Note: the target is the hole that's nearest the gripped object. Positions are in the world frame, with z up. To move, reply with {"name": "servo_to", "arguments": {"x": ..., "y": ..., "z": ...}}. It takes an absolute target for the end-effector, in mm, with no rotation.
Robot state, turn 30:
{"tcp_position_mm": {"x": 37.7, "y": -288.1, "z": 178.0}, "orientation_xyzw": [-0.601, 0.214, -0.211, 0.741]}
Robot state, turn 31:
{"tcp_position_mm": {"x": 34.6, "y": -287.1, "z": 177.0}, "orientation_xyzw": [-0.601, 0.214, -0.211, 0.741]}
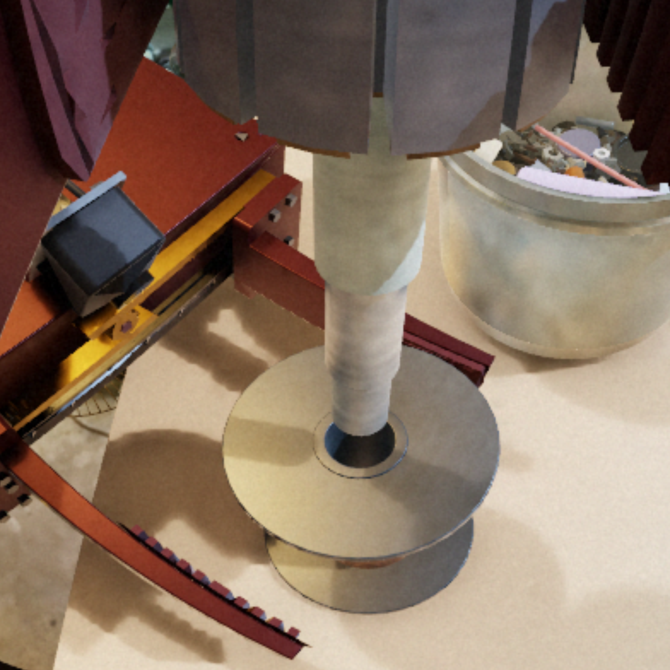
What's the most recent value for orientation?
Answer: [-0.601, 0.214, -0.211, 0.741]

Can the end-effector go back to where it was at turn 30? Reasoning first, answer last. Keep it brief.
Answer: Now at {"x": 34.6, "y": -287.1, "z": 177.0}
Move by {"x": 3.1, "y": -1.0, "z": 1.0}
x: 34.6 + 3.1 = 37.7
y: -287.1 - 1.0 = -288.1
z: 177.0 + 1.0 = 178.0
So: {"name": "servo_to", "arguments": {"x": 37.7, "y": -288.1, "z": 178.0}}

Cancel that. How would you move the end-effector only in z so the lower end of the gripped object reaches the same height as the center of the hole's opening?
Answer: {"name": "servo_to", "arguments": {"x": 34.6, "y": -287.1, "z": 162.4}}
